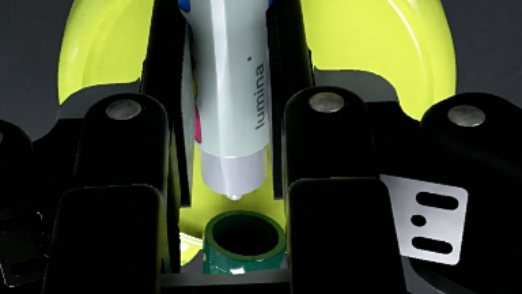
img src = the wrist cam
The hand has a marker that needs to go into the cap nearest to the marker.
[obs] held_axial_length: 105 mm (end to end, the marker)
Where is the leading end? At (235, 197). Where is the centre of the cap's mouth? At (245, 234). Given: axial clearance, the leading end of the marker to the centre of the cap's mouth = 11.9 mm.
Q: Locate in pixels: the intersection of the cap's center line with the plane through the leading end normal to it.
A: (251, 190)
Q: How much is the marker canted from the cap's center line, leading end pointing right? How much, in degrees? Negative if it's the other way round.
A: 7
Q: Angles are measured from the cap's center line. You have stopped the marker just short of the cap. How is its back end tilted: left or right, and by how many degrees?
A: Left, 7°
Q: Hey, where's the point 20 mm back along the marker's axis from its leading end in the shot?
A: (231, 126)
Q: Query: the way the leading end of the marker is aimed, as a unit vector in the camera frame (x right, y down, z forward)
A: [0.02, 0.72, 0.69]
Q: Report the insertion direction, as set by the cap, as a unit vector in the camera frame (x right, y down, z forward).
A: [-0.11, 0.84, 0.54]
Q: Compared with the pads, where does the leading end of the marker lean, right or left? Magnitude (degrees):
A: 0°
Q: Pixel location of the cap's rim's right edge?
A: (279, 238)
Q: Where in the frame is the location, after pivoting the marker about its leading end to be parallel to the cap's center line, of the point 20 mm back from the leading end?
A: (245, 114)
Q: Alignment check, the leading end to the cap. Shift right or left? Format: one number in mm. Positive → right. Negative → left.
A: 3.2
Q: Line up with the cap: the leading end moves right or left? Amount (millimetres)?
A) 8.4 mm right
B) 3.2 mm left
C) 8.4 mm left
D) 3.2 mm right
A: D
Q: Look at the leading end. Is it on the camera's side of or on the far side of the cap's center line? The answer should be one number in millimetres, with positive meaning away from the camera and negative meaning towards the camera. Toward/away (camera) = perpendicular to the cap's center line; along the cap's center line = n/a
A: -3.4
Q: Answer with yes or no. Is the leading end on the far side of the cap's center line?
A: no
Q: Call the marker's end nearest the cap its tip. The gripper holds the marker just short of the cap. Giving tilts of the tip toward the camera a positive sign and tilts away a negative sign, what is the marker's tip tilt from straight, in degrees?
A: -12°
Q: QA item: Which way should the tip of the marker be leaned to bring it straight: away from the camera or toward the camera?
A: The tip should be leaned 12° toward the camera.
